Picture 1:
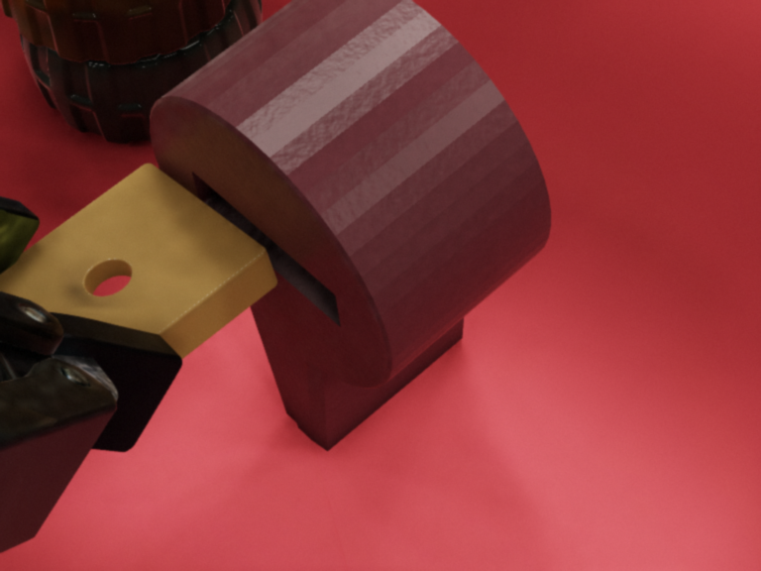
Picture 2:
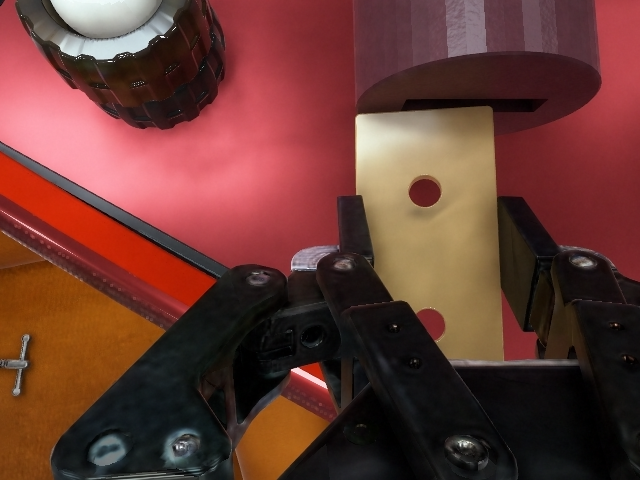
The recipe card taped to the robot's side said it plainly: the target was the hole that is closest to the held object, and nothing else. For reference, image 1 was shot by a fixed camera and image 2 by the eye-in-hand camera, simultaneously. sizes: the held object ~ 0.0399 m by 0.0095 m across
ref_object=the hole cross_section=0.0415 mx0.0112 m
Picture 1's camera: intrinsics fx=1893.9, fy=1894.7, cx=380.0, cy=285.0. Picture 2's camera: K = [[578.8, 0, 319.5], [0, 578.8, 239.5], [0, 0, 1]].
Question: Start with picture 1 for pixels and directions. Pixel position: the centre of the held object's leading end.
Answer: [213, 220]
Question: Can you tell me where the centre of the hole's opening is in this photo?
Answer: [265, 248]
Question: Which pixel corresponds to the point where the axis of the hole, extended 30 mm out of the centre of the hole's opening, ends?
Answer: [144, 343]
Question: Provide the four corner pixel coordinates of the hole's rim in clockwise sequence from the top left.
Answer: [191, 170], [335, 295], [340, 327], [200, 204]
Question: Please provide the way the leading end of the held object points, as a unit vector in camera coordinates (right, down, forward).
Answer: [0.74, -0.59, 0.33]
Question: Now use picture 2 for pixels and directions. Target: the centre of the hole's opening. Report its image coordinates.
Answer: [472, 105]
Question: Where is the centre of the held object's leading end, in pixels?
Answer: [422, 114]
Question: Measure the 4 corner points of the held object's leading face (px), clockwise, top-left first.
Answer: [354, 113], [492, 104], [488, 116], [358, 124]
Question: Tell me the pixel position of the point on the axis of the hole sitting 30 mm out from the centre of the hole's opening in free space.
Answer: [477, 205]
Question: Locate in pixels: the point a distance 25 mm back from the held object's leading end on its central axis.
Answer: [424, 196]
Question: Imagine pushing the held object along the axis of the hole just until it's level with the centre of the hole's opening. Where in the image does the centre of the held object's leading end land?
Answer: [422, 109]
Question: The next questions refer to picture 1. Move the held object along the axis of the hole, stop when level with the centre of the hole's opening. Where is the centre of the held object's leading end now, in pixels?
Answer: [219, 215]
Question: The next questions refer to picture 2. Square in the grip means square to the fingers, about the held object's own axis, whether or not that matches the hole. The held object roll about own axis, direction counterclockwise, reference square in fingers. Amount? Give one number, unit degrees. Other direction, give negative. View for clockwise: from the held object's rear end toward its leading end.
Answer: 9.8
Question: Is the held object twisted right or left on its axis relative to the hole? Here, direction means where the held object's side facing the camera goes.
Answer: Left
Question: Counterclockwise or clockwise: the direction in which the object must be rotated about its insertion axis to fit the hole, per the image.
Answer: clockwise
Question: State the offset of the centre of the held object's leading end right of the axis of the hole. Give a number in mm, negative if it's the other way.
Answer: -14.7
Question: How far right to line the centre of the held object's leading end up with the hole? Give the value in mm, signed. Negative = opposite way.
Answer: 14.7
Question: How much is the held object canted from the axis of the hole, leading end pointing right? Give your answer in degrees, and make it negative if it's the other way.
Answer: 0.7
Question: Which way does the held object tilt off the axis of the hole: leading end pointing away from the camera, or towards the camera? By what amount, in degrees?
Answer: 0.4° away
